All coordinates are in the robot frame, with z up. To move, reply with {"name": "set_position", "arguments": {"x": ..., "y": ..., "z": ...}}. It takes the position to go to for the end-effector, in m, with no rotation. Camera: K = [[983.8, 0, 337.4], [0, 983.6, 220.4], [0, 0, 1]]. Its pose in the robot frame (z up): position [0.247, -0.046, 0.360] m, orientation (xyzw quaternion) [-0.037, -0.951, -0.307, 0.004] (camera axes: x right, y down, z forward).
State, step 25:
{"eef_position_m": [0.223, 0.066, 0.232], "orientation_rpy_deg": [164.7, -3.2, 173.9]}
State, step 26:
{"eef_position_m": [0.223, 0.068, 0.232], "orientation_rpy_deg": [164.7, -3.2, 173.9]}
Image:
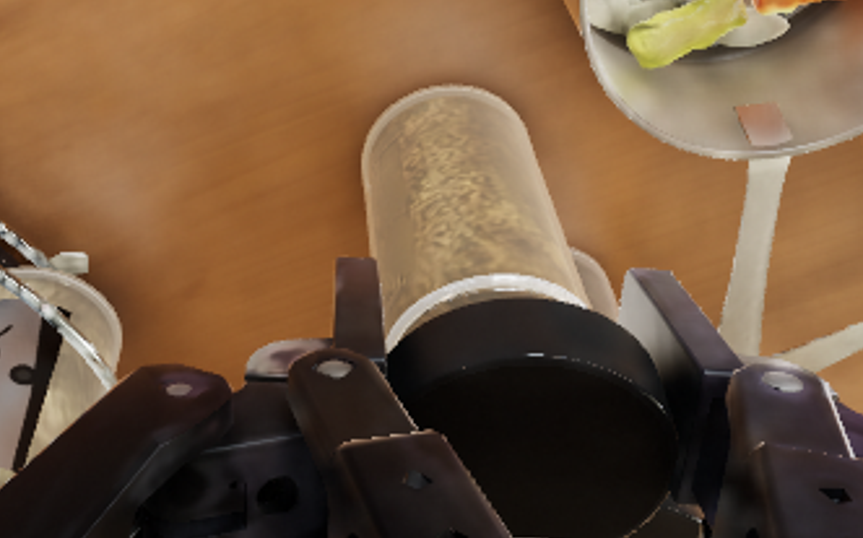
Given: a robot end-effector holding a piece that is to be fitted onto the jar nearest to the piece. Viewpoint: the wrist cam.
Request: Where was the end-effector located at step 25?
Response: [0.223, 0.066, 0.232]

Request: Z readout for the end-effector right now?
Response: 0.232

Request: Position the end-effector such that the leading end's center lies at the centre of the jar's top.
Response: {"name": "set_position", "arguments": {"x": 0.220, "y": 0.091, "z": 0.200}}
